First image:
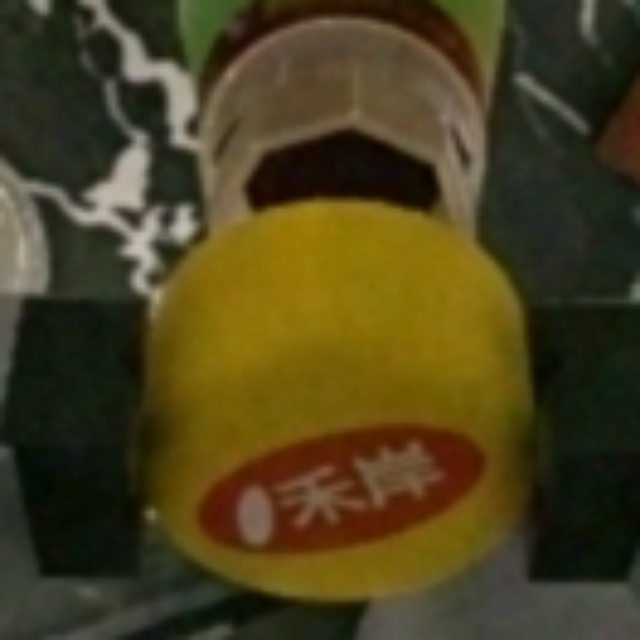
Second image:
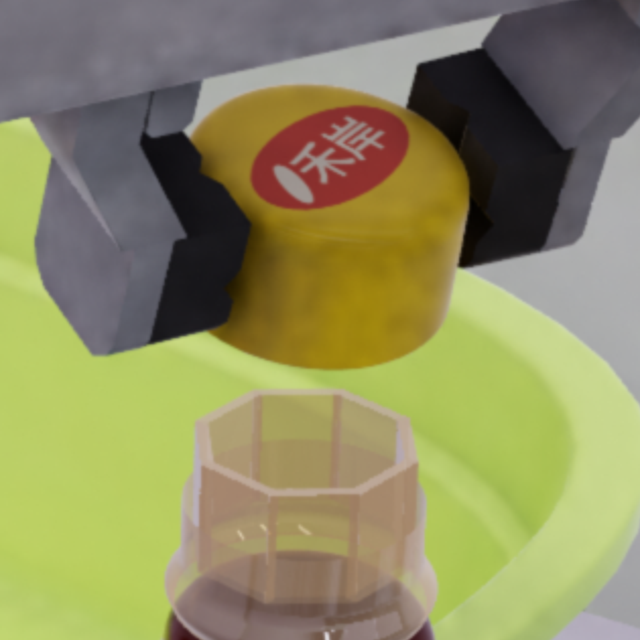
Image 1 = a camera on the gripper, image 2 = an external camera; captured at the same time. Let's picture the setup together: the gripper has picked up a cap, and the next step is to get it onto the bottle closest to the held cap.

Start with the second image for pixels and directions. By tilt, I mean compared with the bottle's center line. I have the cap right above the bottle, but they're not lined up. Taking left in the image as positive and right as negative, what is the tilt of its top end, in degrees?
-6.3°

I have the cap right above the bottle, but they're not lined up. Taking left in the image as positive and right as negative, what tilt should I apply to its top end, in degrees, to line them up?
6.3°

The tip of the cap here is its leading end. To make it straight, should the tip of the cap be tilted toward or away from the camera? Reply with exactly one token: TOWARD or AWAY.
TOWARD
